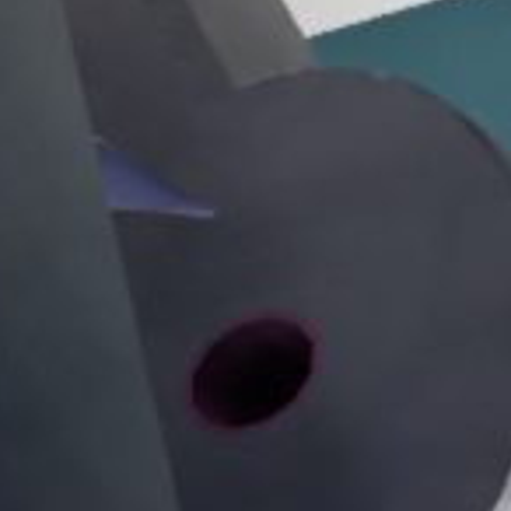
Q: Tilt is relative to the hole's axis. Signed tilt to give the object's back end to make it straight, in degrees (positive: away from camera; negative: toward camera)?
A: +11°
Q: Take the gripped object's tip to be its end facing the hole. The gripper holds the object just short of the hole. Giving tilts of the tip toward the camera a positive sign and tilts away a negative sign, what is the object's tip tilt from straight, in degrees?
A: -11°
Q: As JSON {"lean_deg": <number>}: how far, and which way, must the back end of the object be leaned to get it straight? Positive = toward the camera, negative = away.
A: {"lean_deg": -11}
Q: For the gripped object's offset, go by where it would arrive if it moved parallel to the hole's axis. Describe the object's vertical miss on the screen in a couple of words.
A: Too far up
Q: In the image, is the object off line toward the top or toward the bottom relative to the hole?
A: Toward the top
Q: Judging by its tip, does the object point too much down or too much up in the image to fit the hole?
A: up
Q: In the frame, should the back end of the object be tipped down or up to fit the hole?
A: up
